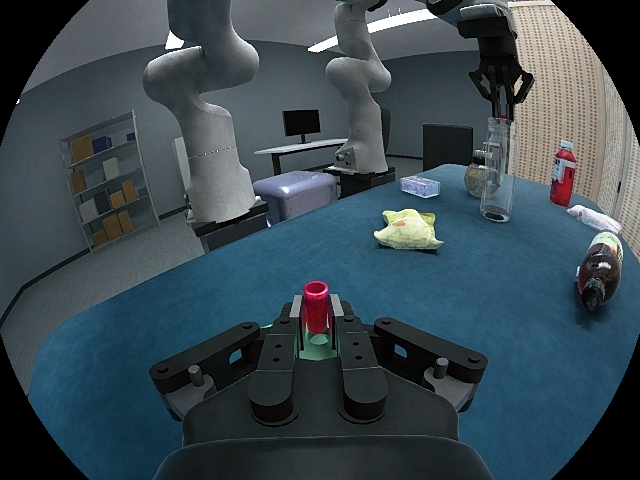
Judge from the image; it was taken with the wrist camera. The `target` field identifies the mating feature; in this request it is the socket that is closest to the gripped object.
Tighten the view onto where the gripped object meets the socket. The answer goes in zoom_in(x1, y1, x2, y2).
zoom_in(290, 270, 400, 380)
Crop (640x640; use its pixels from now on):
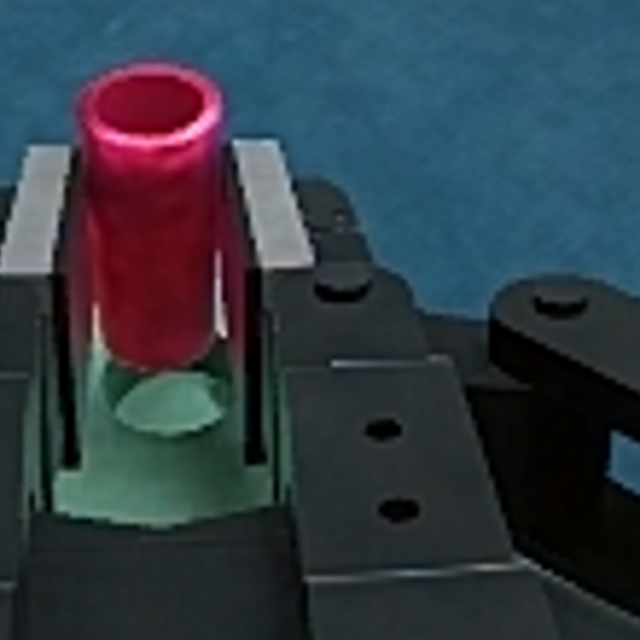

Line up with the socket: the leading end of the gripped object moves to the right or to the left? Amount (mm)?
1.0 mm right

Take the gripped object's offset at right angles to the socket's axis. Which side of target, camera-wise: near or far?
Near.

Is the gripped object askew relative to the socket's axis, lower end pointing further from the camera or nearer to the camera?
Nearer

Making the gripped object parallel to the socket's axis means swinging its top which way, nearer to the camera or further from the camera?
Nearer

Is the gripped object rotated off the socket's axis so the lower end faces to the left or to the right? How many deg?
5° left

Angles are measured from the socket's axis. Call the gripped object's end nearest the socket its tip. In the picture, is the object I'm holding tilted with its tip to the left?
Yes

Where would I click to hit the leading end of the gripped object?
(157, 334)

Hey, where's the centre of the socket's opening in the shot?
(172, 377)

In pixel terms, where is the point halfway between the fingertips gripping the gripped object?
(156, 244)

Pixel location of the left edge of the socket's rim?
(101, 388)

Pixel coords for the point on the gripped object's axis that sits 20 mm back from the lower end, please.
(153, 212)

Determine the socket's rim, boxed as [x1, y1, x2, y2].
[100, 324, 244, 433]

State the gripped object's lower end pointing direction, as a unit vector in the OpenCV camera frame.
[0.02, 0.92, 0.38]

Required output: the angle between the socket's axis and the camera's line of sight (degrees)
40

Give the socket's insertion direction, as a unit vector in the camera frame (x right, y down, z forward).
[0.10, 0.89, 0.45]

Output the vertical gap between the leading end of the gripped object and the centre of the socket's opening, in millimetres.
13.9

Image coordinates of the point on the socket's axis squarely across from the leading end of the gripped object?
(161, 309)

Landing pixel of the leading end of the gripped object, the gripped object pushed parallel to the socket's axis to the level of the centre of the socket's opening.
(169, 401)
